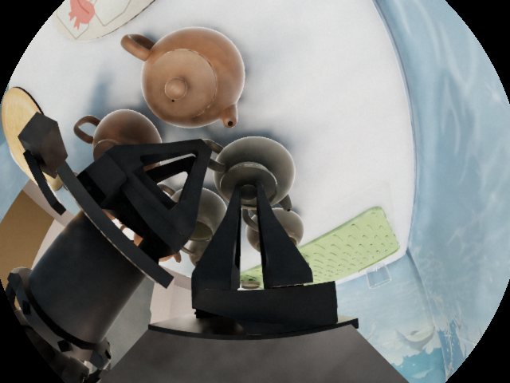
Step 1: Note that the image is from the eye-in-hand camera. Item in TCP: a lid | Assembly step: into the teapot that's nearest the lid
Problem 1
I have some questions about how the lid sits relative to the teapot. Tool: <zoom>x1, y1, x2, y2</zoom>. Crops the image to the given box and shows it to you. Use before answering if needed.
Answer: <zoom>170, 110, 300, 240</zoom>
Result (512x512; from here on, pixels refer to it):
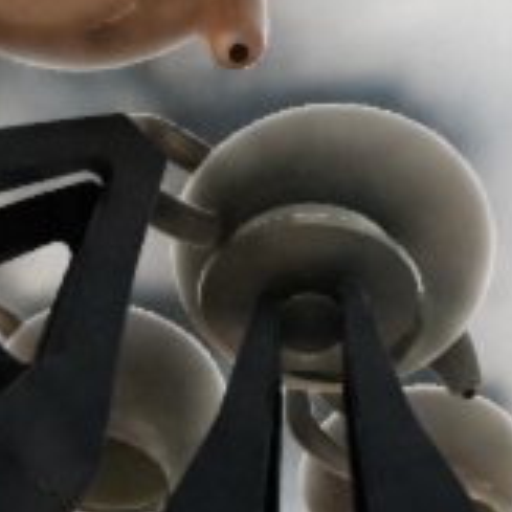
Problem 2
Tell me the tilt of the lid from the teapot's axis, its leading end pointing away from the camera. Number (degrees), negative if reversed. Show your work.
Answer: If it were straight, the lid would be seen about 41° from end-on
It's seen about 46° from end-on
Its rear end leans 46 - 41 = 5° further from the camera, so its leading end points nearer to the camera
Answer: -5
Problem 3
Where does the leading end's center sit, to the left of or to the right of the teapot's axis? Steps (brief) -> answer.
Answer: Leading end at [309, 267], teapot at [334, 324]
Gap along the axis ≈ 3.1 mm
Pushed straight in, it lands at [309, 258]
Its miss has a component of 23.1 px to the left
Scale that way ≈ 4.54 px/mm
Offset = 23.1 / 4.54 = 5.1 mm
Answer: left
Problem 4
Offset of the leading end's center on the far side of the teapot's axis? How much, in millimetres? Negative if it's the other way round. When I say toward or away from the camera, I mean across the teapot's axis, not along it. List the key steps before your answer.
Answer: Leading end at [309, 267], teapot at [334, 324]
Gap along the axis ≈ 3.1 mm
Pushed straight in, it lands at [309, 258]
Its miss has a component of 67.0 px nearer to the camera
Scale that way ≈ 3.34 px/mm
Offset = 67.0 / 3.34 = 20.1 mm
Answer: -20.1
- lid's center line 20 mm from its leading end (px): [310, 342]
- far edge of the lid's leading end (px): [312, 323]
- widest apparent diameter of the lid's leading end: 173 px
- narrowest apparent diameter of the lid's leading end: 122 px
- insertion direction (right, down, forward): [-0.03, -0.70, 0.71]
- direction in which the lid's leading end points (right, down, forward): [-0.03, -0.76, 0.65]
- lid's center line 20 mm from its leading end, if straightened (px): [310, 336]
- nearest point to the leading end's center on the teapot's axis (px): [334, 334]
